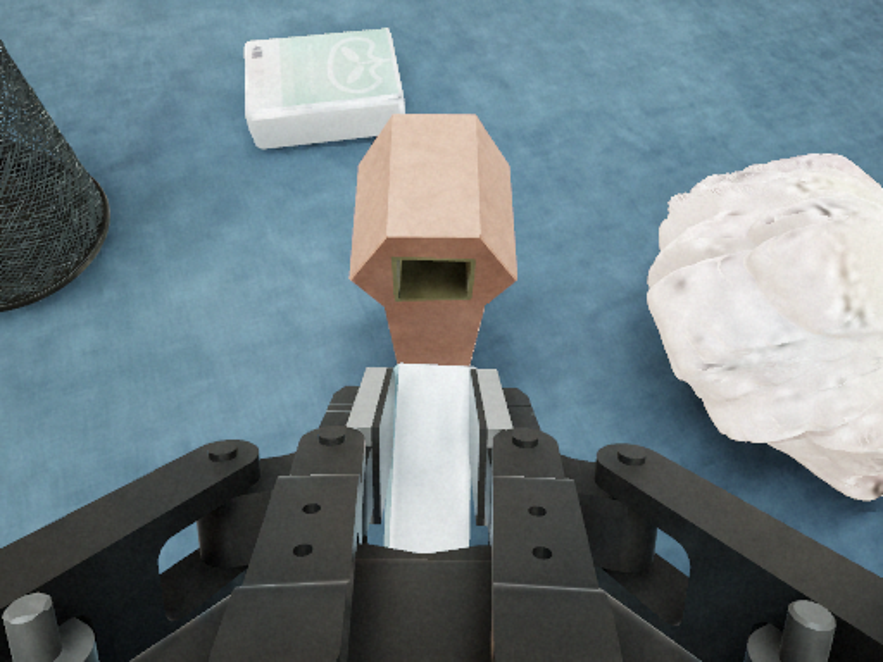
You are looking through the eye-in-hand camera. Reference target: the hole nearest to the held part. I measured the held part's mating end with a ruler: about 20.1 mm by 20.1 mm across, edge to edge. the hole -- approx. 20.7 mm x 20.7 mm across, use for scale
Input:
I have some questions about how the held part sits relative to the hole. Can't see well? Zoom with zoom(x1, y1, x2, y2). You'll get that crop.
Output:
zoom(200, 230, 620, 650)
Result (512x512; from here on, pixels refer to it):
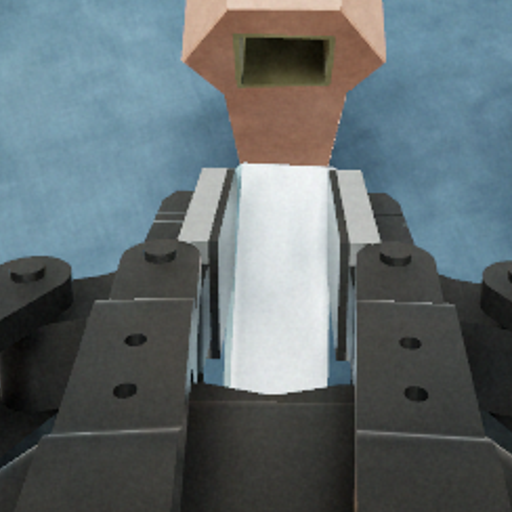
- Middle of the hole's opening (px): (284, 62)
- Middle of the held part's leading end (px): (281, 169)
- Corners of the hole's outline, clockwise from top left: (237, 37), (330, 37), (325, 85), (242, 85)
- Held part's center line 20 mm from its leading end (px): (280, 262)
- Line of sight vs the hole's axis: 57°
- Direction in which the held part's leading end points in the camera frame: [0.00, -0.95, 0.31]
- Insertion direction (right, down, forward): [0.00, -0.88, 0.48]
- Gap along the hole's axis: 28 mm
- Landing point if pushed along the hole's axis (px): (282, 62)
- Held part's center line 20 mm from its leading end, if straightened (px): (281, 257)

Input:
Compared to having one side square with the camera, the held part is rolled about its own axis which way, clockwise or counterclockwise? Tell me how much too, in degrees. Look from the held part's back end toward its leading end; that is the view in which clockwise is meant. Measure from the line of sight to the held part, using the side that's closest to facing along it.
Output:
10° clockwise

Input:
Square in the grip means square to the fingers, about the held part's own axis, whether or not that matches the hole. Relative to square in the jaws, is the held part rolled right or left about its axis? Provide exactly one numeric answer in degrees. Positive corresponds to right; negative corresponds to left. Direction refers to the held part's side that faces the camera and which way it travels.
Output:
11

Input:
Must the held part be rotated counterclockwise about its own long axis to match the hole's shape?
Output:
Yes

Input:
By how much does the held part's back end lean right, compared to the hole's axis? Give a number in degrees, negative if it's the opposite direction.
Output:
0

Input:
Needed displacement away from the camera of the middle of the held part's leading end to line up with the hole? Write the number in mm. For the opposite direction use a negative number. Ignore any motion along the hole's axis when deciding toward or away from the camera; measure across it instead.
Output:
0

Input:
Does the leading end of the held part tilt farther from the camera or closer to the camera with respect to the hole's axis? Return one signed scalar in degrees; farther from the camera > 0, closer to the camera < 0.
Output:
-11

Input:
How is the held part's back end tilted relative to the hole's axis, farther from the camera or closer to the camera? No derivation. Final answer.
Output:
Farther
